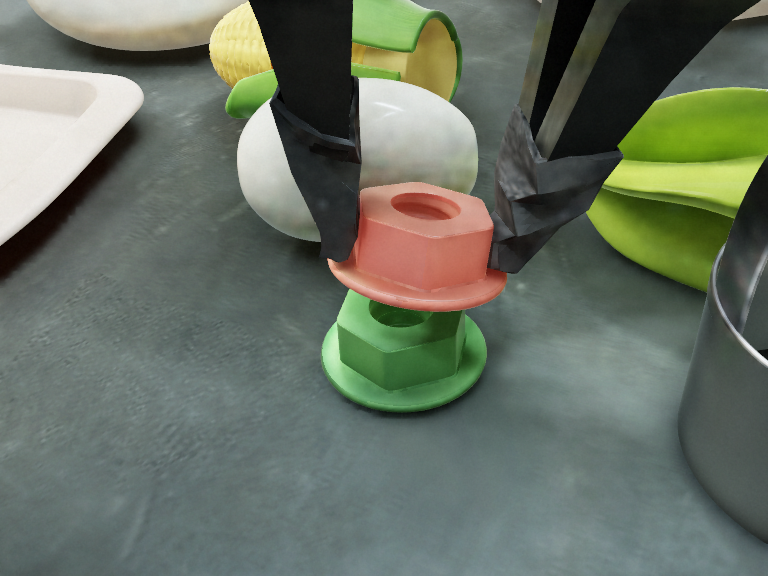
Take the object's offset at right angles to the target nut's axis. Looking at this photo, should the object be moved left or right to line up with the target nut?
It should be moved left.
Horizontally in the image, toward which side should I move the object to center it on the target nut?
The left.
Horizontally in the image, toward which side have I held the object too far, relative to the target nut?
The right.
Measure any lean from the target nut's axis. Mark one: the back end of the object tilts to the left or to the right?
right
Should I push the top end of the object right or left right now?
Left
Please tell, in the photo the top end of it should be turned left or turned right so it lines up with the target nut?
left
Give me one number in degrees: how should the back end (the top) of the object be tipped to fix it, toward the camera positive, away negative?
+10.8°
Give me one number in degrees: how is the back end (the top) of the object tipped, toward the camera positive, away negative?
-10.8°
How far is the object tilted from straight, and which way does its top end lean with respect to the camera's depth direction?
10.8 degrees, top end away from the camera
